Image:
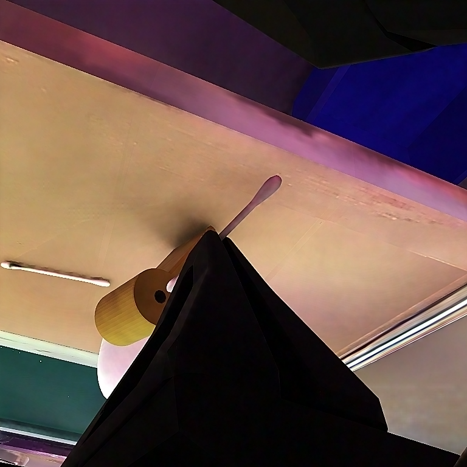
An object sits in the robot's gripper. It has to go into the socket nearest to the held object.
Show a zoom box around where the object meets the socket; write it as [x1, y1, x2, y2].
[110, 260, 210, 360]
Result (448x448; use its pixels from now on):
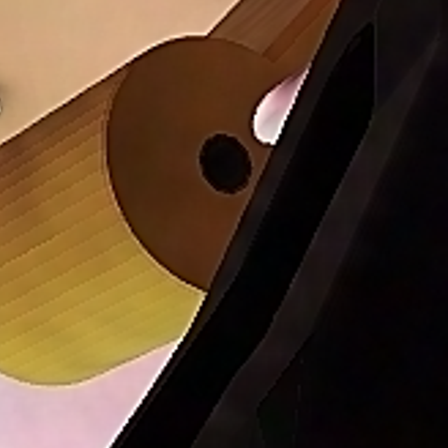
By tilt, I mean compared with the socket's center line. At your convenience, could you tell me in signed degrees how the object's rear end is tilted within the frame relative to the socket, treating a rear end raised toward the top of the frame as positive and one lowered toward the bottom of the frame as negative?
+10°
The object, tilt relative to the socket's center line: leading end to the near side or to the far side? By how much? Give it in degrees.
3 degrees to the far side
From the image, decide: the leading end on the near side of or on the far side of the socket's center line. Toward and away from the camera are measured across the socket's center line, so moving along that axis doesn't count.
near side
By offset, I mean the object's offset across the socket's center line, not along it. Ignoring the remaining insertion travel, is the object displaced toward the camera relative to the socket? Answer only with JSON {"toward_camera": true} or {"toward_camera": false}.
{"toward_camera": true}
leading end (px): [263, 133]
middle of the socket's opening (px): [225, 164]
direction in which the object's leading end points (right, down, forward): [-0.54, 0.53, 0.65]
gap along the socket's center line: 18 mm
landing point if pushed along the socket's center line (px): [157, 192]
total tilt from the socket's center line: 11 degrees
